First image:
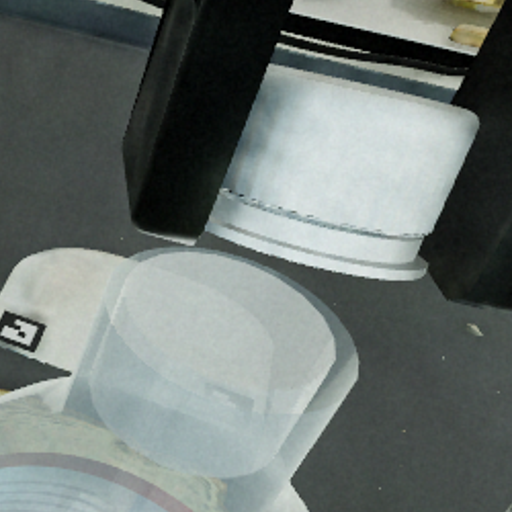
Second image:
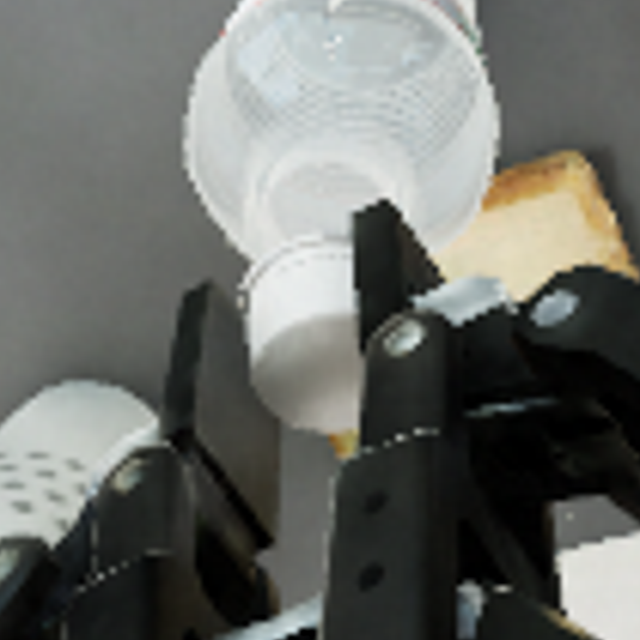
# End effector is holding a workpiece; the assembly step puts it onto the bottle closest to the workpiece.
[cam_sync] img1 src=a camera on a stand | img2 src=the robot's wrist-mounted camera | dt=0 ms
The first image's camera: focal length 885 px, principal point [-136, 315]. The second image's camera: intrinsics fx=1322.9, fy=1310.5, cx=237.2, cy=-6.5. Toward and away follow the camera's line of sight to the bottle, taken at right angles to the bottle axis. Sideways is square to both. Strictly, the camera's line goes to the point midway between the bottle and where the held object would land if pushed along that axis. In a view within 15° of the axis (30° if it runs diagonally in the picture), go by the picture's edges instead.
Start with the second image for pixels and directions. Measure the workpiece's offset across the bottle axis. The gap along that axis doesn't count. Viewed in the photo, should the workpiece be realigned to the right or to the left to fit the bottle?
Left
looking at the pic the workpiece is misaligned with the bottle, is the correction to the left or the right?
to the left
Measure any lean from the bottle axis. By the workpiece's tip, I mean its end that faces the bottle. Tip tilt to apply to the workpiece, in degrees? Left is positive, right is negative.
-10°
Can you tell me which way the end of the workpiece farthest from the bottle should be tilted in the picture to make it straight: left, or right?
Left
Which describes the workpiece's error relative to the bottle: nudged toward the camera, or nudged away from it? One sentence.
It's nudged away from the camera.
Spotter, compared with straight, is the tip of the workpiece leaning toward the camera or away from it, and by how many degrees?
Toward the camera, 16°
